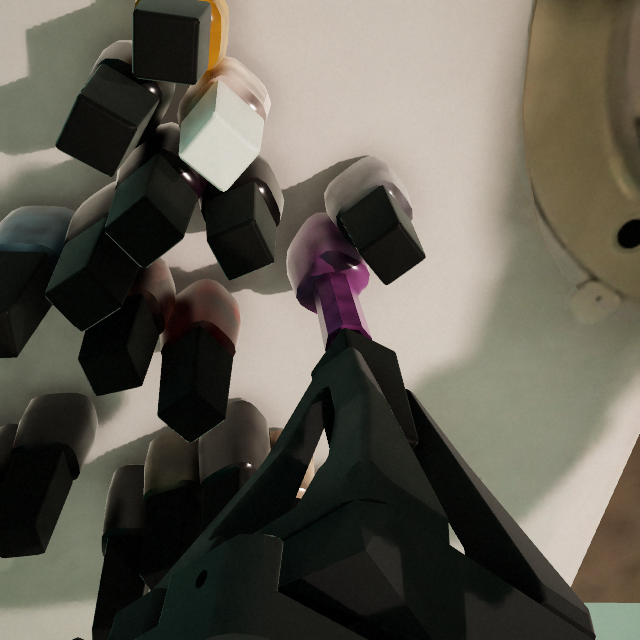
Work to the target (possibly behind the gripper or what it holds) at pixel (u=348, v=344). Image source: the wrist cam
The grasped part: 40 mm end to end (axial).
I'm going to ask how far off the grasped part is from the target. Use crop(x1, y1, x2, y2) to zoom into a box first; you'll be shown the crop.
crop(290, 300, 430, 440)
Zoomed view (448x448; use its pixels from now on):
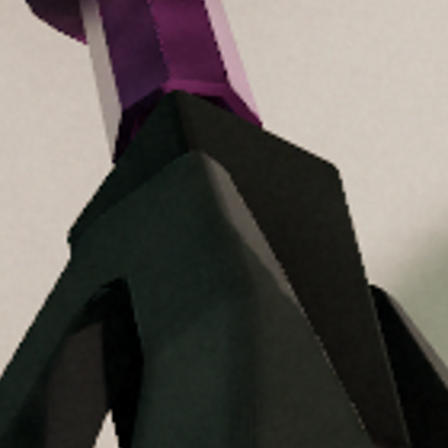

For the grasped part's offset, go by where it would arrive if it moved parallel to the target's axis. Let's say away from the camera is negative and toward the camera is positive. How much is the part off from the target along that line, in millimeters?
-1.5 mm

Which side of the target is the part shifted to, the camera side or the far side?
The far side, 1.5 mm.

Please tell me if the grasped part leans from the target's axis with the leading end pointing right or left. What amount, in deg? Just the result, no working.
0°

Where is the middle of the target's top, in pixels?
[186, 142]

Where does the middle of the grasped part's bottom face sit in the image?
[202, 204]

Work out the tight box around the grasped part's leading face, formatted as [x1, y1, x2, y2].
[60, 84, 345, 317]

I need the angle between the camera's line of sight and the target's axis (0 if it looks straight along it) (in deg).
33°

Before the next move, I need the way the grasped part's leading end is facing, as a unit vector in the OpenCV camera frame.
[-0.10, -0.50, 0.86]

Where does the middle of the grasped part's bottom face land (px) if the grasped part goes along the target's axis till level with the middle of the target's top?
[189, 155]

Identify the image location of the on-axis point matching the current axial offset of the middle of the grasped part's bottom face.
[199, 192]

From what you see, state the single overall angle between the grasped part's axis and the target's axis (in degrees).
0°
